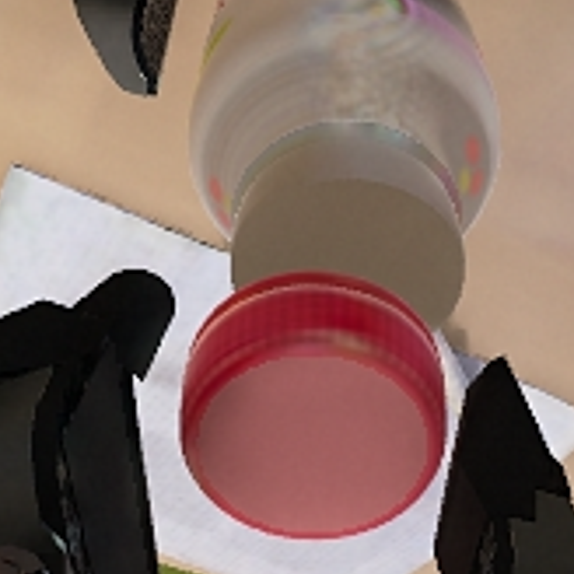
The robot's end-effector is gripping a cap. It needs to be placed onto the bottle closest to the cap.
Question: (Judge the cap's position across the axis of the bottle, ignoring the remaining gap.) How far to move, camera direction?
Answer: 13.9 mm toward the camera.
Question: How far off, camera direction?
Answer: 13.9 mm too far from the camera.
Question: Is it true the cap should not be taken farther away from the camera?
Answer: Yes
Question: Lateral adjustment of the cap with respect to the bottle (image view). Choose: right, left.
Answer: Right
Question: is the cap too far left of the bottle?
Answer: yes
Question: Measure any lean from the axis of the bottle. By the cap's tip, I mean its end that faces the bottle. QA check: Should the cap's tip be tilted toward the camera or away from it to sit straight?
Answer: The tip should be tilted 9.4° toward the camera.
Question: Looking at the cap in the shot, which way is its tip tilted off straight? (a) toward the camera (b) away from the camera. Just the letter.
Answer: b
